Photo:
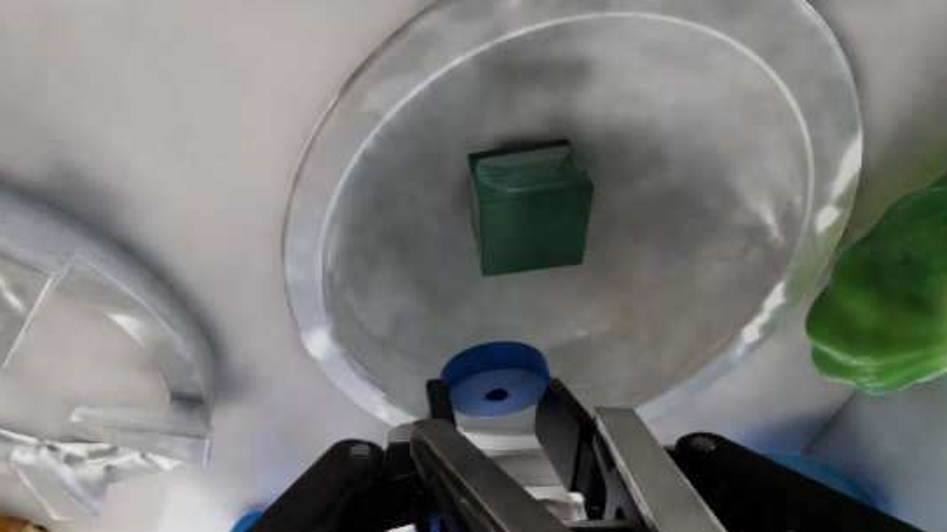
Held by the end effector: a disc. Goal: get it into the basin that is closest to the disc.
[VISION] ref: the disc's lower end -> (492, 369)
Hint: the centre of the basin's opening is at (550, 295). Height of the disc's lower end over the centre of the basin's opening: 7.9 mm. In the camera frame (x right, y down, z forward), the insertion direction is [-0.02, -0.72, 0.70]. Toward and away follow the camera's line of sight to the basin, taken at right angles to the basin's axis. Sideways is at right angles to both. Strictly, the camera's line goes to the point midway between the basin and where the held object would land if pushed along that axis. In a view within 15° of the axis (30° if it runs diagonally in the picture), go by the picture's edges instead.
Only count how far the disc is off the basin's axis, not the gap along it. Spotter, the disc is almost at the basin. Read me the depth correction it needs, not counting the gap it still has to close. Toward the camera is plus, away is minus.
+17.5 mm
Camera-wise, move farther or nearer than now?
Nearer
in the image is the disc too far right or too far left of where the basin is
too far left
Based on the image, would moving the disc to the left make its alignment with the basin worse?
Yes
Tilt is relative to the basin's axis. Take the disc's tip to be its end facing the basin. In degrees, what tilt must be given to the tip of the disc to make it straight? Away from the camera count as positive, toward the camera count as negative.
+13°
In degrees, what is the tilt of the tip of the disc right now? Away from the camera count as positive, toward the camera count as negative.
-13°
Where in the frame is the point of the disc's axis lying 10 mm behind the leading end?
(496, 395)
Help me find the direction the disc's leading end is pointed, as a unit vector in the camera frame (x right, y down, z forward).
[-0.06, -0.85, 0.52]
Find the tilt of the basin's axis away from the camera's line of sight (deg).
40°
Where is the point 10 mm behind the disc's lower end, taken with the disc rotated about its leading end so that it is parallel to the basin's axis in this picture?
(496, 391)
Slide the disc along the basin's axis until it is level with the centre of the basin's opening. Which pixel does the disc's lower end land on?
(489, 353)
